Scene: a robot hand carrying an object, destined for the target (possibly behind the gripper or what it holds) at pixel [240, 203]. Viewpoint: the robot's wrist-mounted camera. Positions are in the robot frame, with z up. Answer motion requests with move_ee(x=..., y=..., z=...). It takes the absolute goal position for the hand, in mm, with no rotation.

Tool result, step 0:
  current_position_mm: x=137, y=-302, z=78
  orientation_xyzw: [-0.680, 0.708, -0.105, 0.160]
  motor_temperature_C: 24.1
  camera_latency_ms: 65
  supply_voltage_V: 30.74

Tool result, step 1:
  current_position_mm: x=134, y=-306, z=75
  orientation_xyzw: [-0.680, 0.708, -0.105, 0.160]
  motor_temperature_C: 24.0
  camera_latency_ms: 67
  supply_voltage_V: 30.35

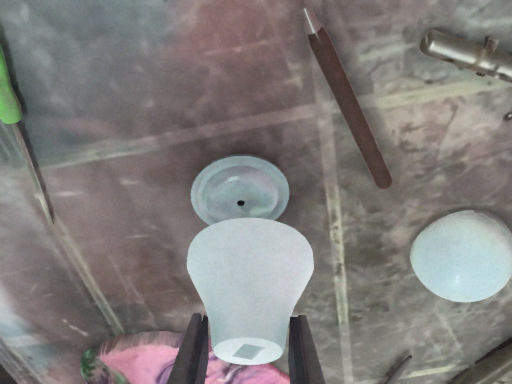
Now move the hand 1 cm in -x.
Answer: move_ee(x=124, y=-306, z=75)
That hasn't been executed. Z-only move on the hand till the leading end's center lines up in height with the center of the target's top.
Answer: move_ee(x=134, y=-306, z=47)
